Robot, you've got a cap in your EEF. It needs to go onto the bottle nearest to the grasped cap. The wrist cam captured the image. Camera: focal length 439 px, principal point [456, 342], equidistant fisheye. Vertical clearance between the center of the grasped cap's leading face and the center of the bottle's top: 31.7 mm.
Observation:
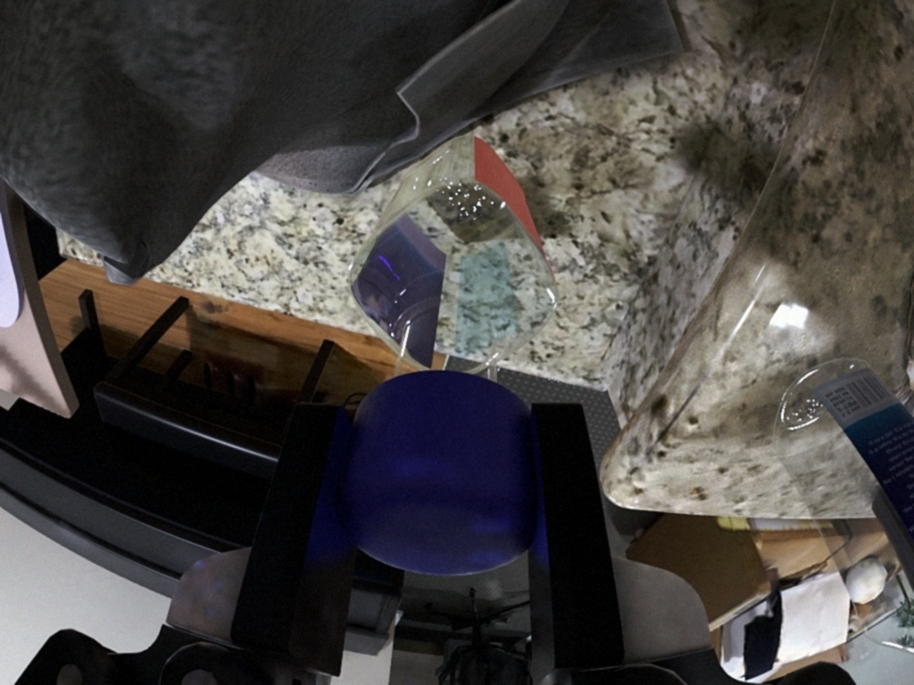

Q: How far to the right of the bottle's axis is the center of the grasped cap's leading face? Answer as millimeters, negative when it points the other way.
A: 0.8
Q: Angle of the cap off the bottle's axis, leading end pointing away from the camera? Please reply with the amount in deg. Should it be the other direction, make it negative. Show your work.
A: If it were straight, the cap would be seen about 47° from end-on
It's seen about 50° from end-on
Its back end leans 50 - 47 = 3° further from the camera, so its leading end points nearer to the camera
Answer: -3
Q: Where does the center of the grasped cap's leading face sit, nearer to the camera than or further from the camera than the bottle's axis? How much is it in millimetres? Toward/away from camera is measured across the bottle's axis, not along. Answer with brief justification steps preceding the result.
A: Leading end at [445, 438], bottle at [445, 382]
Gap along the axis ≈ 31.7 mm
Pushed straight on, it lands at [452, 334]
Its miss has a component of 48.4 px nearer to the camera
Scale that way ≈ 3.38 px/mm
Offset = 48.4 / 3.38 = 14.3 mm
Answer: 14.3 mm nearer
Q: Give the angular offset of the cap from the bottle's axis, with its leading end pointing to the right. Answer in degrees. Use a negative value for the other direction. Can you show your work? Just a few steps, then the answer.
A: Leading end at [445, 438]
20 mm back along its center line: [434, 543]
If it were straight, that would be at [438, 541]
The difference has a component of 3.9 px to the left
At about 7.16 px/mm, that's 3.9 / 7.16 = 0.5 mm
Its back end leans asin(0.5 / 20) = 1° that way, so its leading end points to the right
Answer: 1
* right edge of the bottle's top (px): [497, 385]
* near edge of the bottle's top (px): [448, 339]
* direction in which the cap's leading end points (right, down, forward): [0.06, -0.60, 0.80]
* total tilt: 3 deg
